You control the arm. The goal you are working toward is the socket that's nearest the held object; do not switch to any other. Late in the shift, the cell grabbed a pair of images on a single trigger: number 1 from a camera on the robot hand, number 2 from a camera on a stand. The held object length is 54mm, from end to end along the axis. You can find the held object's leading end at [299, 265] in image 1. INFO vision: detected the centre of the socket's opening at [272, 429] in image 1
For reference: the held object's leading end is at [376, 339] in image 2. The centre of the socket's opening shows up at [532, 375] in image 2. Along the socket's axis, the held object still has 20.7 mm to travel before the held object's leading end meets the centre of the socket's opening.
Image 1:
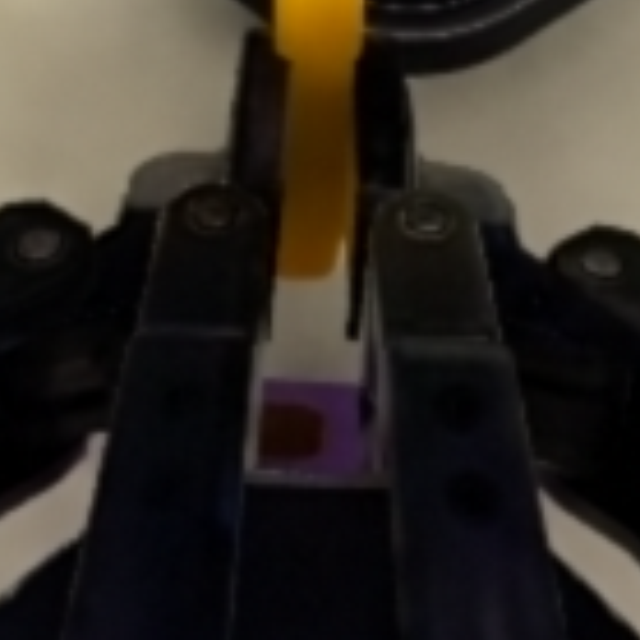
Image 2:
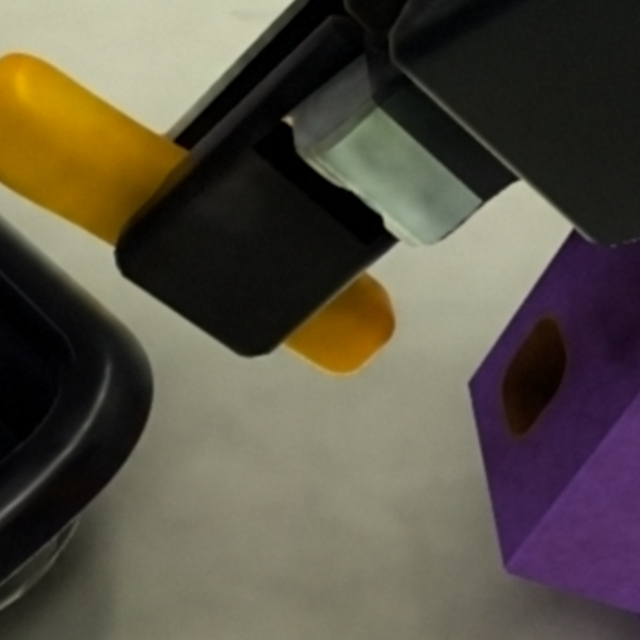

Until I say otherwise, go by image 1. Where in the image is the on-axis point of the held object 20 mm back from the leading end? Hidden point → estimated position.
[309, 136]

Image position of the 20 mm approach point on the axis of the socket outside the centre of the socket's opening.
[284, 282]

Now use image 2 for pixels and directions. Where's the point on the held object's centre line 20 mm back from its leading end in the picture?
[246, 258]

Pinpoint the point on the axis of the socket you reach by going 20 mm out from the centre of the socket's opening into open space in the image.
[398, 323]

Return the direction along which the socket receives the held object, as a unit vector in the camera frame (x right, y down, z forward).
[0.85, 0.36, 0.38]

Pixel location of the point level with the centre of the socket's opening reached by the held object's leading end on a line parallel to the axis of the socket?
[512, 391]

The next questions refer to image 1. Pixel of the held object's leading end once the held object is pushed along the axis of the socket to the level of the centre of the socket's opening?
[287, 412]

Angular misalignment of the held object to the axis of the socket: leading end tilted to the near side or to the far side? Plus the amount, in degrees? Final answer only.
12 degrees to the far side

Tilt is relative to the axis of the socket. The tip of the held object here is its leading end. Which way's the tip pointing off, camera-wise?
Away from the camera.

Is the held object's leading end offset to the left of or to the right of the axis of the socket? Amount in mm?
1.9 mm right

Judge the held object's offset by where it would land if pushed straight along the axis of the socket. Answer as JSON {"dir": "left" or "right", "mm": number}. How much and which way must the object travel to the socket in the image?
{"dir": "left", "mm": 1.9}

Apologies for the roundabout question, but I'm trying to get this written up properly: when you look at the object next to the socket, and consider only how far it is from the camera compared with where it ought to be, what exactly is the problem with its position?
It's too far from the camera

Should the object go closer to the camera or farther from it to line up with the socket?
Closer

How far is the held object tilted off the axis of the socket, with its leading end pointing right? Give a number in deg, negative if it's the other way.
0

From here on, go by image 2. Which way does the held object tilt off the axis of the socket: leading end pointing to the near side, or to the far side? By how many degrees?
7 degrees to the far side

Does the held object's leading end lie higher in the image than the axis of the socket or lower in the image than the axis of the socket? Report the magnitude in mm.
2.9 mm lower

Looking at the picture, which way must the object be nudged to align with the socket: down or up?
Up
